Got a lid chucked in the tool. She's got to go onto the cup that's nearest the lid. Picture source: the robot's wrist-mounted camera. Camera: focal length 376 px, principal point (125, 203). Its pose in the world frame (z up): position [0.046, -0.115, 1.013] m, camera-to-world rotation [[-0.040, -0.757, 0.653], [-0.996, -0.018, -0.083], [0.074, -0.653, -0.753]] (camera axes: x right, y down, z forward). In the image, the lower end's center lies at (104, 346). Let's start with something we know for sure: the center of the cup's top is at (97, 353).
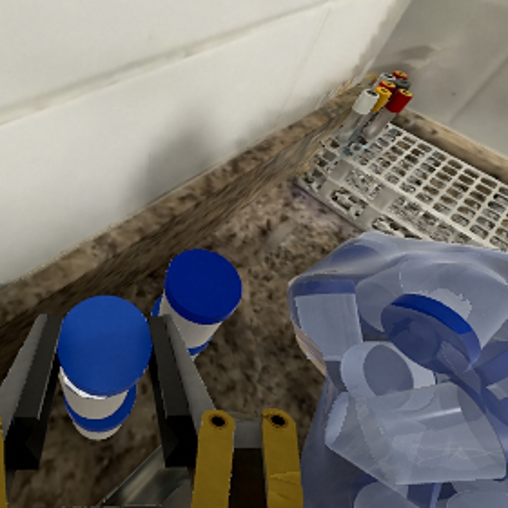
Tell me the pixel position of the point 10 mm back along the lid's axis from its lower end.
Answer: (104, 339)
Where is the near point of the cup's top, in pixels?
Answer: (94, 396)
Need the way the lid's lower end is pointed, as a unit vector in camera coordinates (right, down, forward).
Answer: [-0.05, 0.61, 0.79]
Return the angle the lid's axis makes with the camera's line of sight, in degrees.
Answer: 17
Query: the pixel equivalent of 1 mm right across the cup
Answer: 1.9
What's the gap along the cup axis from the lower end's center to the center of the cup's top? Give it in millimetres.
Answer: Can't tell exactly at this size: about 3 to 25 mm. A closer look would help.
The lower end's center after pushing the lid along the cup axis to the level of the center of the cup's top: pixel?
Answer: (104, 353)
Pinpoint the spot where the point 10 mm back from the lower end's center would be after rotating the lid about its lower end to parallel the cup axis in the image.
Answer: (105, 338)
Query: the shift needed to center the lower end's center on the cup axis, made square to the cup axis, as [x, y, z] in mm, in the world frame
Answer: [-0.3, 3.5, 0.0]
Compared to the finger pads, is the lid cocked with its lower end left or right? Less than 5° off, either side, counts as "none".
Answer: none
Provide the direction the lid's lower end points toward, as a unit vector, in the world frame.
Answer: [0.05, -0.02, -1.00]
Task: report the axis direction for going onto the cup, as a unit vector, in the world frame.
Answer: [0.00, 0.00, -1.00]
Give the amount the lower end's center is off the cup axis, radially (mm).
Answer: 3.5
